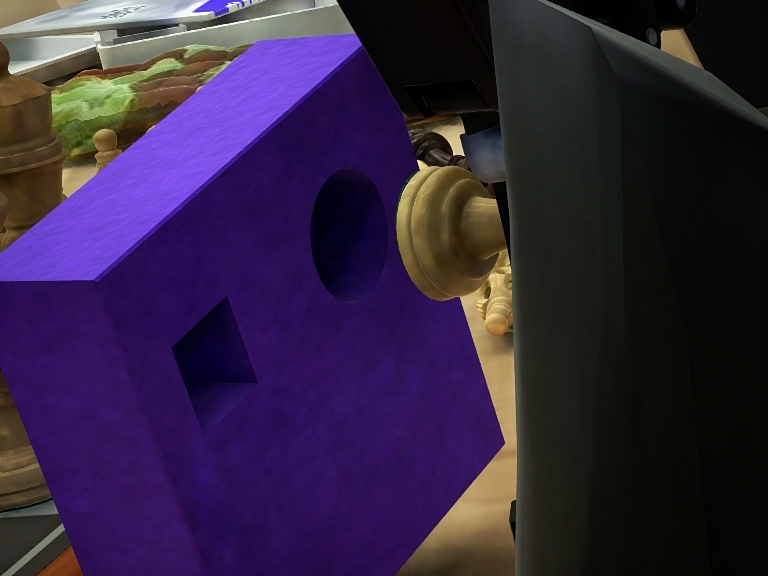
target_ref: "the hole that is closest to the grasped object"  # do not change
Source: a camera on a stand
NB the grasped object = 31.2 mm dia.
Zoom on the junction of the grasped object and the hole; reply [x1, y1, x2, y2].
[190, 80, 540, 430]
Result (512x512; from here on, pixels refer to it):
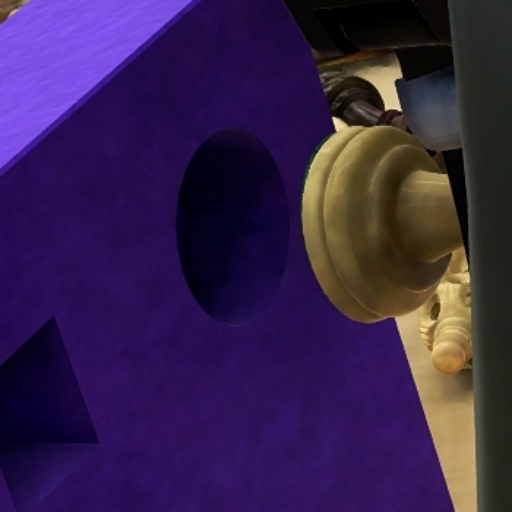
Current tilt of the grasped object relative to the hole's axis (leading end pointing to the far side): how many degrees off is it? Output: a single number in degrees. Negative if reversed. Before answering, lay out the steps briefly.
If it were straight, the grasped object would be seen about 57° from end-on
It's seen about 56° from end-on
Its back end leans 57 - 56 = 1° to the near side, so its leading end points to the far side
So: 1
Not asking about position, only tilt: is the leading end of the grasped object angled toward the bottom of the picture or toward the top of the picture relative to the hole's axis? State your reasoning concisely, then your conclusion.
Leading end at [355, 225]
10 mm back along its center line: [407, 218]
If it were straight, that would be at [408, 223]
The difference has a component of 5.5 px toward the top of the picture
At about 6.41 px/mm, that's 5.5 / 6.41 = 0.9 mm
Its back end leans asin(0.9 / 10) = 5° that way, so its leading end points toward the bottom of the picture
So: Down
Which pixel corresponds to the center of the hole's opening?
[234, 226]
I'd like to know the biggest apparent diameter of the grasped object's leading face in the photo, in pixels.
196 px
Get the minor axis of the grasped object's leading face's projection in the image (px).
110 px
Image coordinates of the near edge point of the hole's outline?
[176, 227]
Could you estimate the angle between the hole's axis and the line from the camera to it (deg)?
55°
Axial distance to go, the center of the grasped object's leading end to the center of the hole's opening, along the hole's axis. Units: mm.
23.2 mm
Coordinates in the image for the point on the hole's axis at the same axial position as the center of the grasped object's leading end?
[355, 223]
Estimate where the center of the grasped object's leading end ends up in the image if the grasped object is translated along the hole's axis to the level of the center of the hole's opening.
[234, 227]
